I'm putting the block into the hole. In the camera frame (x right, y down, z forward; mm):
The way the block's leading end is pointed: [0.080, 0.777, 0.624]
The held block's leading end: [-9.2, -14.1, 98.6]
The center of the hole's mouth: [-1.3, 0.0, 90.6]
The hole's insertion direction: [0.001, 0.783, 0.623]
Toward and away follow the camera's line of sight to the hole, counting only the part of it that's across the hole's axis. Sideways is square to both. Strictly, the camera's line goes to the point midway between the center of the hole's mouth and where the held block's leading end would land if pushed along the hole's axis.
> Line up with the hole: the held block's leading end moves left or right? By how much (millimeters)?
6.8 mm right

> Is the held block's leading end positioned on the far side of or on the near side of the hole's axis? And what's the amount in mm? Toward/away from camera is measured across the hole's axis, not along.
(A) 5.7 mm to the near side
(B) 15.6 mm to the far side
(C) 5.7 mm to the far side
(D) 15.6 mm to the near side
B

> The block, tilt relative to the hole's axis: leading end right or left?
right
